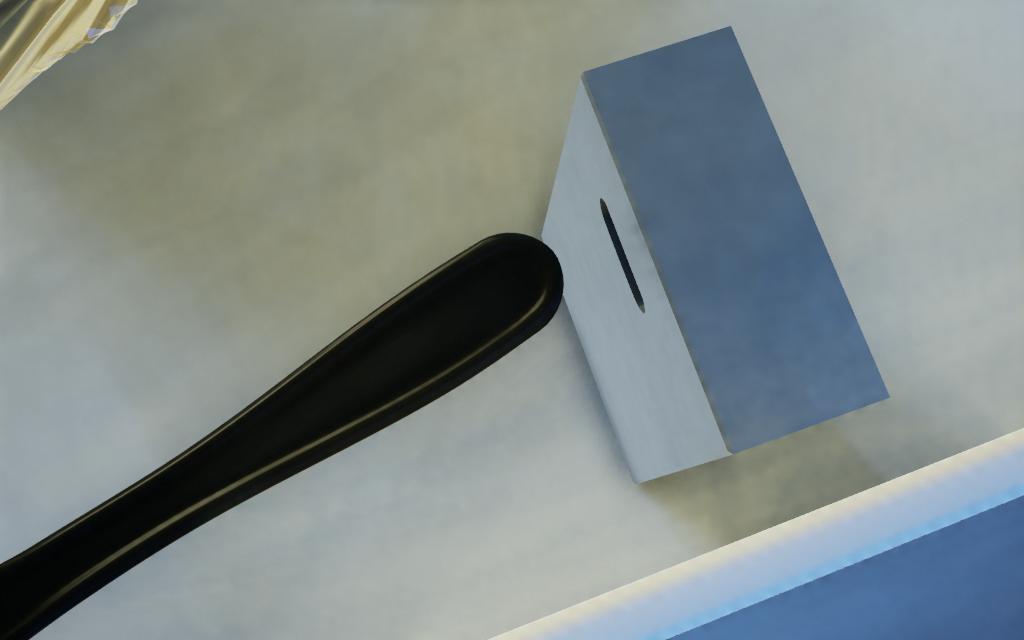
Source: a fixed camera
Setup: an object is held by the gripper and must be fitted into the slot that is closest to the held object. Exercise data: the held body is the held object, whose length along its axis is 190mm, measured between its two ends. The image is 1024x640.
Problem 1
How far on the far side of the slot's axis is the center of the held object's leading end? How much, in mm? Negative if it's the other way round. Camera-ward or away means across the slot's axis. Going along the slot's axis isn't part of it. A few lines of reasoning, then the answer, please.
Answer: Leading end at (554,254), slot at (621,255)
Gap along the axis ≈ 10.8 mm
Pushed straight in, it lands at (611,235)
Its miss has a component of 3.4 px further from the camera
Scale that way ≈ 1.3 px/mm
Offset = 3.4 / 1.3 = 2.6 mm
Answer: 2.6
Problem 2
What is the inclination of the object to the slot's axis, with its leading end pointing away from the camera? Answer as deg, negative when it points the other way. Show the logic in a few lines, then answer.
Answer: If it were straight, the object would be seen about 80° from end-on
It's seen about 82° from end-on
Its rear end leans 82 - 80 = 2° further from the camera, so its leading end points nearer to the camera
Answer: -2
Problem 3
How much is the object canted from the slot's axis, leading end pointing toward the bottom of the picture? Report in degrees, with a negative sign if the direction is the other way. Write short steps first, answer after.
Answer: Leading end at (554,254)
50 mm back along its center line: (316,412)
If it were straight, that would be at (281,345)
The difference has a component of 75.0 px toward the bottom of the picture
At about 5.8 px/mm, that's 75.0 / 5.8 = 12.9 mm
Its rear end leans asin(12.9 / 50) = 15° that way, so its leading end points toward the top of the picture
Answer: -15
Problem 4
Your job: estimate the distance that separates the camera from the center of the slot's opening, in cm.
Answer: 17.9 cm
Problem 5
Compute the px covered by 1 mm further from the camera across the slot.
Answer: 1.3
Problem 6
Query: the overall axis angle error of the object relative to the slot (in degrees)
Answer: 15
